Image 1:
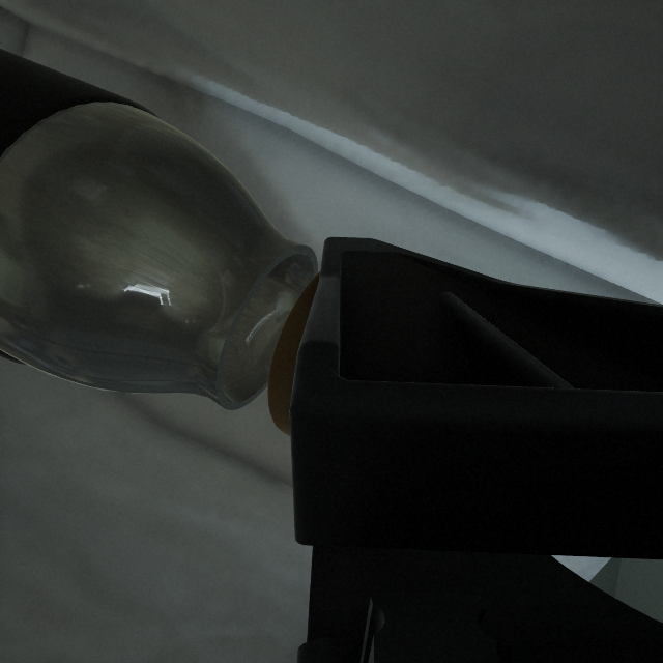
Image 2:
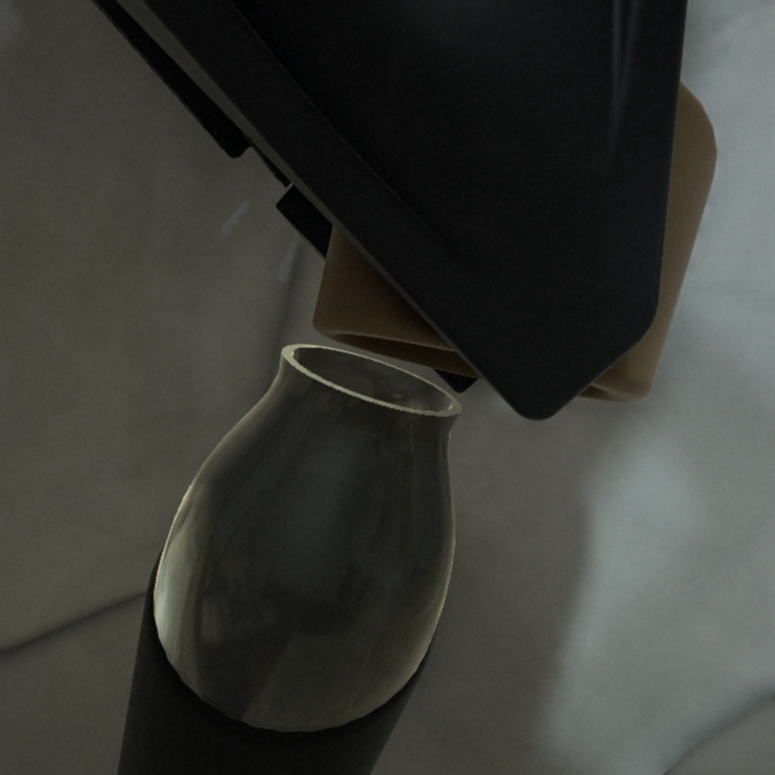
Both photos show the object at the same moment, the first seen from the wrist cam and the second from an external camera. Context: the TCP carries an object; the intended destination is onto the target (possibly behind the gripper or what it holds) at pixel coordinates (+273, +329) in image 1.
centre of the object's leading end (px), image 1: [329, 344]
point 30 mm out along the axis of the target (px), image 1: [391, 389]
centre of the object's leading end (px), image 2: [456, 367]
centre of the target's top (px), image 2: [375, 374]
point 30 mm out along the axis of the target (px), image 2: [421, 236]
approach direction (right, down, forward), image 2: [-0.32, 0.92, 0.24]
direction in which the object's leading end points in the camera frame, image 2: [-0.23, 0.97, 0.06]
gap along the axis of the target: 8.7 mm
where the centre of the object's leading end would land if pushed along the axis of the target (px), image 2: [438, 411]
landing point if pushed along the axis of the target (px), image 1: [300, 330]
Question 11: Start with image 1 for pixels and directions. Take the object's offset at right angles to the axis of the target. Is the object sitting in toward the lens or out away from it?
out
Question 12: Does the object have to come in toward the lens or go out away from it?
in
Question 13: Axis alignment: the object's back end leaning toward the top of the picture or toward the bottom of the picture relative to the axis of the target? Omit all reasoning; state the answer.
up
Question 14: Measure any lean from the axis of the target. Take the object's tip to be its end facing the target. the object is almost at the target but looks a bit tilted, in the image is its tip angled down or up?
its tip is angled down.
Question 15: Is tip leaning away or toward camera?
away
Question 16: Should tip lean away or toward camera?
toward
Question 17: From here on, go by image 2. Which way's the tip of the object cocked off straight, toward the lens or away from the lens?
Toward
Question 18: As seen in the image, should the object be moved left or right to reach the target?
Left
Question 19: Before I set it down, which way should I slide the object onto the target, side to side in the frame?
Left
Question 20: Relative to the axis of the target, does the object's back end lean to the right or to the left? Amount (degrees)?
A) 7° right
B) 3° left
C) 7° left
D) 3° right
C
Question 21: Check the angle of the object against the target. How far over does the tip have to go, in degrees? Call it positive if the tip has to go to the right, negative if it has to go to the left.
-7°
